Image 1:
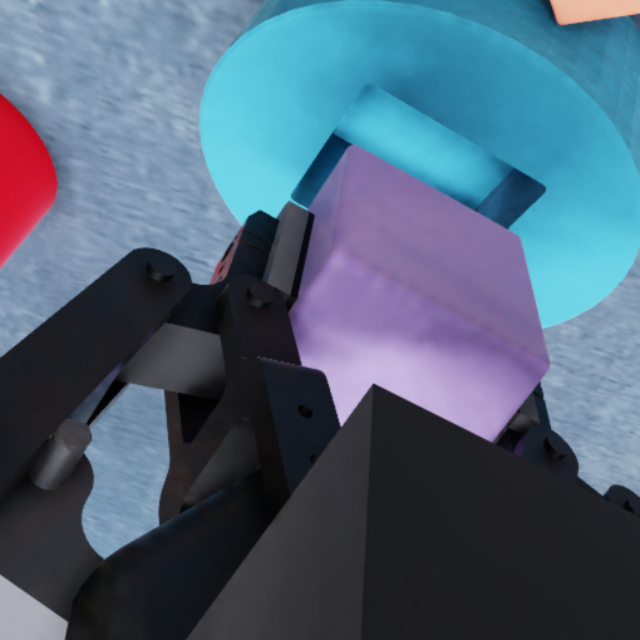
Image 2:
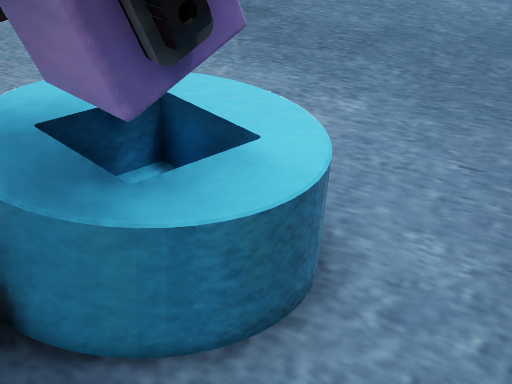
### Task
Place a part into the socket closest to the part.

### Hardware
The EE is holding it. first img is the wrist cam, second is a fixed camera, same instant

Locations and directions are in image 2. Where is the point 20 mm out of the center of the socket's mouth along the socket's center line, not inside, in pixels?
(148, 76)

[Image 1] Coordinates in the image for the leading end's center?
(384, 268)

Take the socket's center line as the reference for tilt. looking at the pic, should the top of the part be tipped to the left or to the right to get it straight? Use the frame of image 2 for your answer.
right

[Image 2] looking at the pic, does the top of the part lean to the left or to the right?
left

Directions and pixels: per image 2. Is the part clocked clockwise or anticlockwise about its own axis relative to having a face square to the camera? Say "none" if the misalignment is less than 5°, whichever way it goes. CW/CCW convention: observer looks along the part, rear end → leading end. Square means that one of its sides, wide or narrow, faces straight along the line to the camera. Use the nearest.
anticlockwise

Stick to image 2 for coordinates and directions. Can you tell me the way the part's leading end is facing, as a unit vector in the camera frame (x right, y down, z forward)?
[0.30, 0.69, 0.66]

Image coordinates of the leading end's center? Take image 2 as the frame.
(145, 56)

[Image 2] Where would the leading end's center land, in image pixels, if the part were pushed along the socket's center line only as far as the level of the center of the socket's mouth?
(145, 131)

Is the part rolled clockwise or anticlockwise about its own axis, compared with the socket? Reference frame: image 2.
clockwise

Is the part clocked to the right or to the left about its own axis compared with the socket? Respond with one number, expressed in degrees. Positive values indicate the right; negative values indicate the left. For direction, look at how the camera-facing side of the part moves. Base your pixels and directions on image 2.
-2

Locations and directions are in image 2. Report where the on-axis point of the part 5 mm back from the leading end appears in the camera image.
(139, 43)

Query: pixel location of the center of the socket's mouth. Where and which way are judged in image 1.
(410, 193)

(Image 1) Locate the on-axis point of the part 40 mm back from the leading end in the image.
(378, 371)

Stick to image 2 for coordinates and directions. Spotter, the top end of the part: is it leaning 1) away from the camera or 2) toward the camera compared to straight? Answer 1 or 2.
2

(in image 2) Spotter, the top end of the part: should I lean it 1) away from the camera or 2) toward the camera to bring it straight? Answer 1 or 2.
1

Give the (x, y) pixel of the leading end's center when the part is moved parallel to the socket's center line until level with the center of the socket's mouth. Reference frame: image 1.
(414, 191)

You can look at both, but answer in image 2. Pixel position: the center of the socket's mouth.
(148, 131)

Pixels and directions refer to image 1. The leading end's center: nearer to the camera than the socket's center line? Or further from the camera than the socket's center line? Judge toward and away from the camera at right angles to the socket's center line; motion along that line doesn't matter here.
nearer

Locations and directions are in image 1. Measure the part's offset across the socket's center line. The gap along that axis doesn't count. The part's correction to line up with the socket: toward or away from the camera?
Away
